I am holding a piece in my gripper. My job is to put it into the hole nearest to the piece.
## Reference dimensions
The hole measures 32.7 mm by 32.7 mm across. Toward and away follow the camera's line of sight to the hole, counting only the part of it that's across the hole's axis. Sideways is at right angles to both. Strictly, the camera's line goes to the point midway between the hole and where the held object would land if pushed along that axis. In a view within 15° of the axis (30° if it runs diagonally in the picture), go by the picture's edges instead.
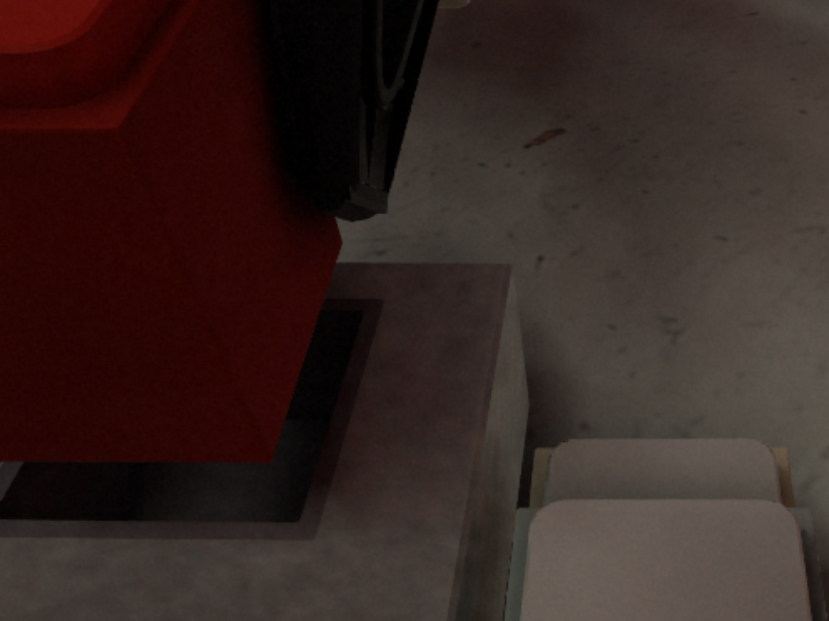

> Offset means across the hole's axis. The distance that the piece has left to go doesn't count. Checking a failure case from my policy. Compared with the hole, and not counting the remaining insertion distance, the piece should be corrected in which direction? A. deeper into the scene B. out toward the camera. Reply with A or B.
A
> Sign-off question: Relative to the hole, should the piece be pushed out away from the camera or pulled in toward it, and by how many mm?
Out away from the camera, 3.3 mm
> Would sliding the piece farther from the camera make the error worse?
No
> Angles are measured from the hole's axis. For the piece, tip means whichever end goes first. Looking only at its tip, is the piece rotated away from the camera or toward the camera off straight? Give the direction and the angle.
Away from the camera, 2°
